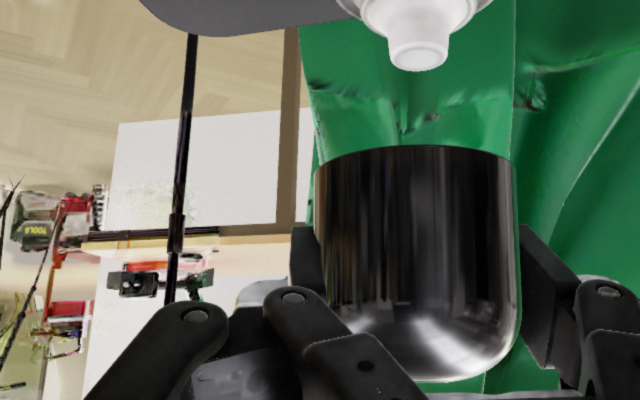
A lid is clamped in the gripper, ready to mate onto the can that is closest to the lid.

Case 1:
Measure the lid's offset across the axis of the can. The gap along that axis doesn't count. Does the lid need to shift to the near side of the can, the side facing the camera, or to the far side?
near
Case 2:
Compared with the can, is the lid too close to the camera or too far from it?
Too far
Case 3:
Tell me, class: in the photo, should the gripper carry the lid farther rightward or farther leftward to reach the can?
It should carry it farther rightward.
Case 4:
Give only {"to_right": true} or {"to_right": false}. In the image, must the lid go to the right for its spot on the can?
{"to_right": true}
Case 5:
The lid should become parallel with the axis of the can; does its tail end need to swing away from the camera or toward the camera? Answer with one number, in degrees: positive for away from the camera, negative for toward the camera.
-1
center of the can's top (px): [418, 59]
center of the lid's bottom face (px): [412, 177]
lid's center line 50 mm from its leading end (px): [416, 368]
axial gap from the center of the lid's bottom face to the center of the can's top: 32 mm
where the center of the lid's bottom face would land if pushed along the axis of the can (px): [410, 71]
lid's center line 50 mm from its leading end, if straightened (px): [415, 368]
